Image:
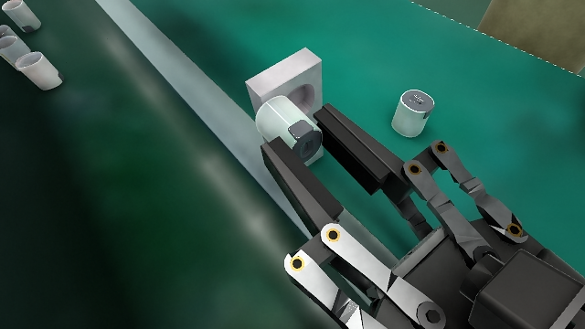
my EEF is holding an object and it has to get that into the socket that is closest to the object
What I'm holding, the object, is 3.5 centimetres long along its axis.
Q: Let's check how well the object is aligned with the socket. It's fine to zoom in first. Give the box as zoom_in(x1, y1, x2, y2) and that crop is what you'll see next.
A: zoom_in(170, 20, 330, 180)
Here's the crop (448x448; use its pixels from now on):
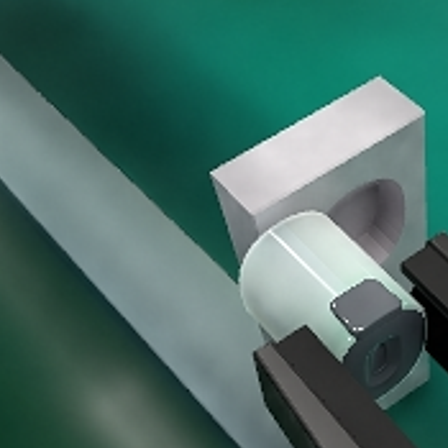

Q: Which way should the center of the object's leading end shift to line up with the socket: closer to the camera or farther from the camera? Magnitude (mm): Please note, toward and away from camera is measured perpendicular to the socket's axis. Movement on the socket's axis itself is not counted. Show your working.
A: Leading end at (289, 267), socket at (360, 235)
Gap along the axis ≈ 0.3 mm
Pushed straight in, it lands at (288, 266)
Its miss has a component of 30.3 px closer to the camera
Scale that way ≈ 2.52 px/mm
Offset = 30.3 / 2.52 = 12.0 mm
Final answer: 12.0 mm farther
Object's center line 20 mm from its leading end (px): (340, 318)
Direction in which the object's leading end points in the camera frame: [-0.60, -0.65, 0.47]
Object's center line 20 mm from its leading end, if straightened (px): (339, 319)
